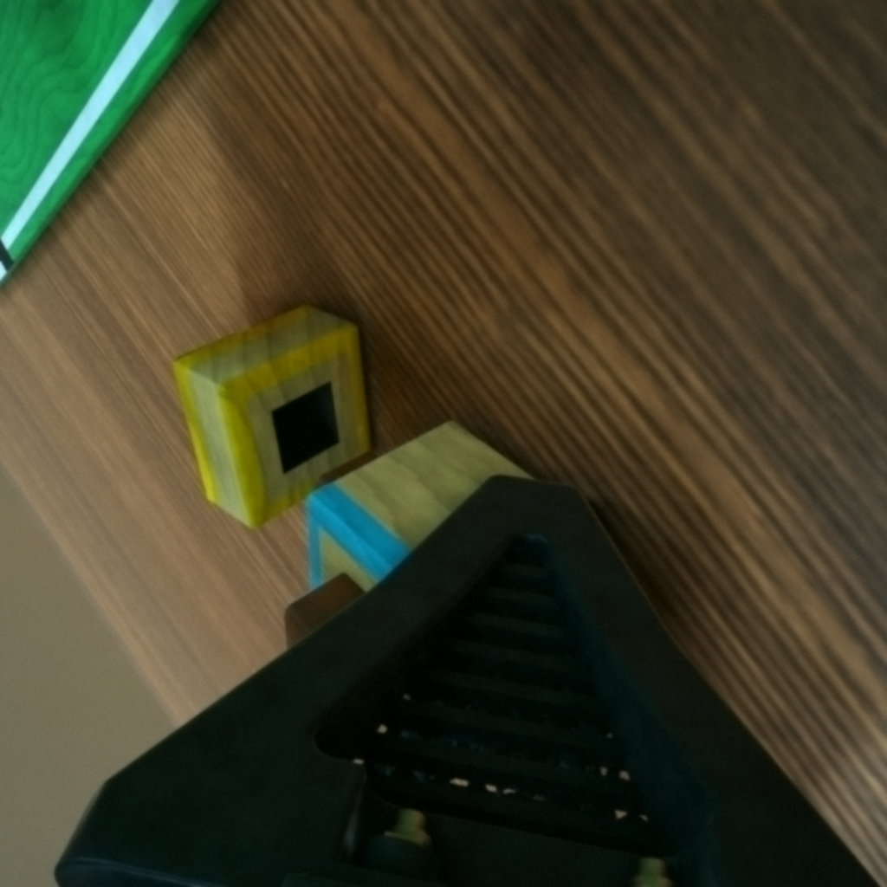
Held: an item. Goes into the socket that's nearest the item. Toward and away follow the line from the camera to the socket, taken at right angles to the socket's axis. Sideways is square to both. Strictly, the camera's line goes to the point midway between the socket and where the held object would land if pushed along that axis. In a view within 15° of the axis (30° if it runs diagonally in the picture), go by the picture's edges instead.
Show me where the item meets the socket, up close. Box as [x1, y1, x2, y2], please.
[150, 280, 450, 580]
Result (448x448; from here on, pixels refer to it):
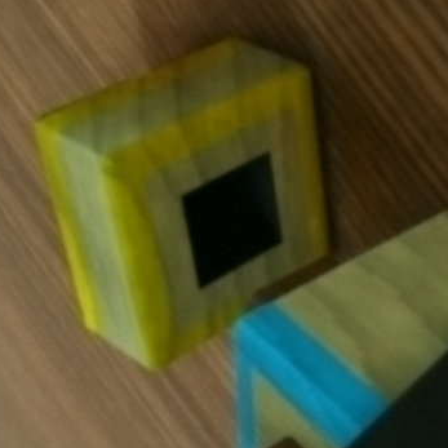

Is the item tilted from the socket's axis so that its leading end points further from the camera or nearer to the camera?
nearer

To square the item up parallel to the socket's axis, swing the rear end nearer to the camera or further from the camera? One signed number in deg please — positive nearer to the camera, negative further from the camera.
4

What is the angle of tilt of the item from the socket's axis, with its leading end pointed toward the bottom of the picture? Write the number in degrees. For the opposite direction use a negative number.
-9

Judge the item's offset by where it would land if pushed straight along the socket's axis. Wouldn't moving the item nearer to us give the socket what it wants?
Yes

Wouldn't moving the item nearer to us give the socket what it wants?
Yes

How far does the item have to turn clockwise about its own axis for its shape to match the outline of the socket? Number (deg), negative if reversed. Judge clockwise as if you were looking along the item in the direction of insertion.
-1

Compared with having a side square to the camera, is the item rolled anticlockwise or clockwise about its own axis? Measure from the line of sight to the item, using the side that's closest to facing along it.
clockwise
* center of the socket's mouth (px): (234, 220)
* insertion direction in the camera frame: [-0.74, -0.35, 0.58]
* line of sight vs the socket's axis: 45 deg
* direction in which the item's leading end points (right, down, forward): [-0.68, -0.50, 0.53]
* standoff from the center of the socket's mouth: 10.3 mm
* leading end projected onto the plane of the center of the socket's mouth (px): (232, 277)
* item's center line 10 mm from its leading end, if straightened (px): (340, 339)
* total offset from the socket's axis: 8.0 mm
